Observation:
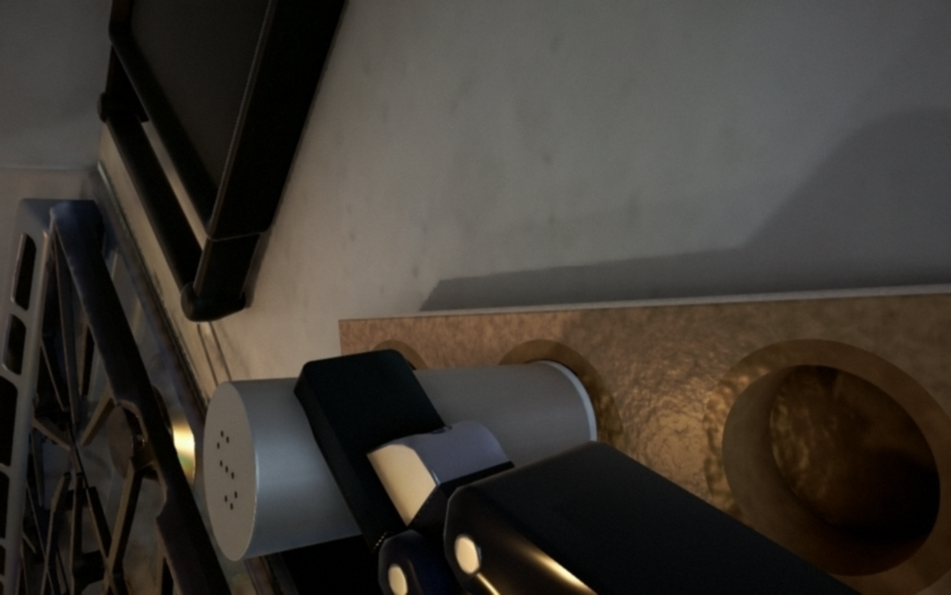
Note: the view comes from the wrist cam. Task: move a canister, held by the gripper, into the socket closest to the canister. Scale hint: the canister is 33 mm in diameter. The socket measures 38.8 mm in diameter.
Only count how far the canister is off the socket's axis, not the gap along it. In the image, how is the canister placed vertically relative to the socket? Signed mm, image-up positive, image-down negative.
+1.4 mm
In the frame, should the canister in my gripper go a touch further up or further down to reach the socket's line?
down
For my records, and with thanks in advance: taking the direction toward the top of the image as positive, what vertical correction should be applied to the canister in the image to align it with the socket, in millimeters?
-1.4 mm
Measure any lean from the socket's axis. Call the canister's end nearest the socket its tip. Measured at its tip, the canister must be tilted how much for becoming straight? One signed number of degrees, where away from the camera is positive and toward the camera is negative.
+3.3°
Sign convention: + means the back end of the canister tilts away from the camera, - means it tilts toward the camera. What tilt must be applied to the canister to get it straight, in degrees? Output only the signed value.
-3.3
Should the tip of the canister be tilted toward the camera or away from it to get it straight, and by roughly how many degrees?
Away from the camera, 3.3°
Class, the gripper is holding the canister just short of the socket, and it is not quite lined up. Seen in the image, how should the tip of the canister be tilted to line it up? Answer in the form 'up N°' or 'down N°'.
up 5.9°
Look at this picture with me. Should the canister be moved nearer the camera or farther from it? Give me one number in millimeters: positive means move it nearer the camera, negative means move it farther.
-4.6 mm
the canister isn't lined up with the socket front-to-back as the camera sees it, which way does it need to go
back, away from the camera
